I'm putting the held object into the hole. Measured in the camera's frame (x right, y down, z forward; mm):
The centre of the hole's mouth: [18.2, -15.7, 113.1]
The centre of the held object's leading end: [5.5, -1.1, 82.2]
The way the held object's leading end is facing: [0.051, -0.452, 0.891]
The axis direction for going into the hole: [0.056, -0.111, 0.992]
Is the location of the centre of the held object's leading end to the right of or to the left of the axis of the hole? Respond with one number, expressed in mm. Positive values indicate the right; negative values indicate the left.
-11
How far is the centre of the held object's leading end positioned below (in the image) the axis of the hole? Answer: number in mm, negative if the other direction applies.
11
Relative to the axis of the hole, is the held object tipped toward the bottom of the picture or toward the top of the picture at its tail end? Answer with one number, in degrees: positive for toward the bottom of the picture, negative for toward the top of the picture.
21
